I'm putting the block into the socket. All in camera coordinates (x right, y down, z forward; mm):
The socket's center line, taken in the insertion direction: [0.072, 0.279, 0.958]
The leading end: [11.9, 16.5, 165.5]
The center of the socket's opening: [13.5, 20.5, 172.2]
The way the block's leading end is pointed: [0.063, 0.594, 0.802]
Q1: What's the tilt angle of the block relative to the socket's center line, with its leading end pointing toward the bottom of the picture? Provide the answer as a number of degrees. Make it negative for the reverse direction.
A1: 20
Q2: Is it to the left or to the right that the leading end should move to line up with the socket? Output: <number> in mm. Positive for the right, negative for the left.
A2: 1.1
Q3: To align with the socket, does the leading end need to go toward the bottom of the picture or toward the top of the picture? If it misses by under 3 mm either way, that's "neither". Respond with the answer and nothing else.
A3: neither
